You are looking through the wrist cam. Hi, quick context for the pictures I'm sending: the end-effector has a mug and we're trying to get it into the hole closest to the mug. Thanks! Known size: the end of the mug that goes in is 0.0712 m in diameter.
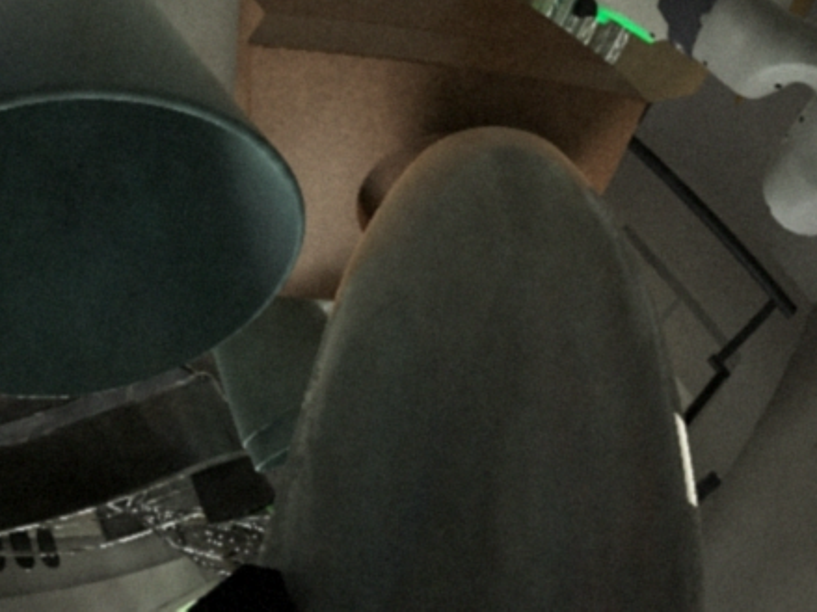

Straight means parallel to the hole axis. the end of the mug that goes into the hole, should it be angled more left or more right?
left
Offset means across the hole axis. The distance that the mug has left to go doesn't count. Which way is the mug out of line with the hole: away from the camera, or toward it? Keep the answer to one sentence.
It is out of line toward the camera.
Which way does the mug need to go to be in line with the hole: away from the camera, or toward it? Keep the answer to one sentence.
It needs to go away from the camera.
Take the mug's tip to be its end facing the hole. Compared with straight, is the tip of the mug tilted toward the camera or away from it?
The tip is tilted 2° toward the camera.
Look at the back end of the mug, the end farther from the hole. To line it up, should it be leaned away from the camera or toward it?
Toward it
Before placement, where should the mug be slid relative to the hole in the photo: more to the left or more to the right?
It should be slid more to the left.
